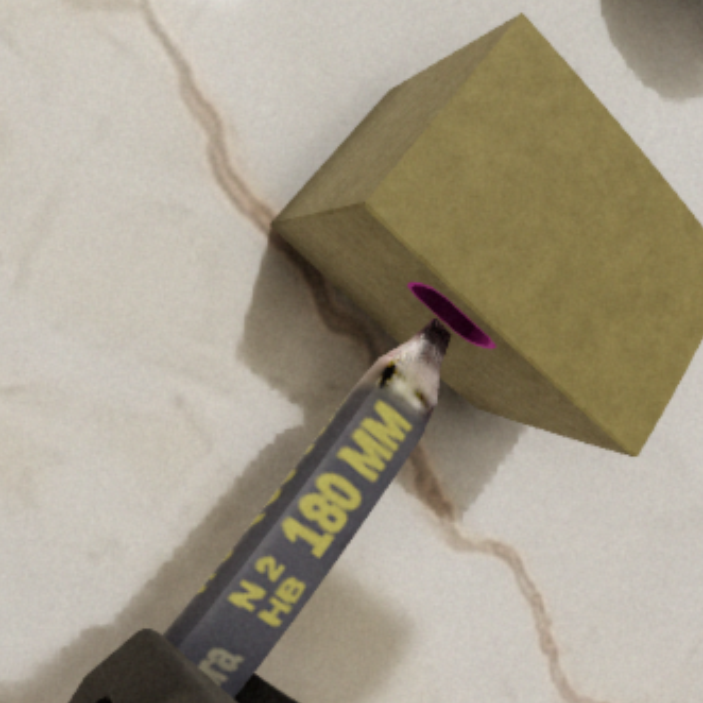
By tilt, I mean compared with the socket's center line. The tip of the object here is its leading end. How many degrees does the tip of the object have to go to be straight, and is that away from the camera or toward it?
16°, toward the camera

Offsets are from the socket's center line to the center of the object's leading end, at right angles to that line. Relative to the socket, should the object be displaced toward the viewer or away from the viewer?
Toward the viewer

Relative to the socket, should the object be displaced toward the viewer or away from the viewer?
Toward the viewer

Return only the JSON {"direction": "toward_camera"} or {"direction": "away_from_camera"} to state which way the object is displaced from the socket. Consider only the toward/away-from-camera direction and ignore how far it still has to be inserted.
{"direction": "away_from_camera"}

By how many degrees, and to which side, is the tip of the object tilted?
3° to the left

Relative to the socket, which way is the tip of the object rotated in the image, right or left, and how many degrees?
Left, 3 degrees

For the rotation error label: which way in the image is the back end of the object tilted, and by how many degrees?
Right, 3°
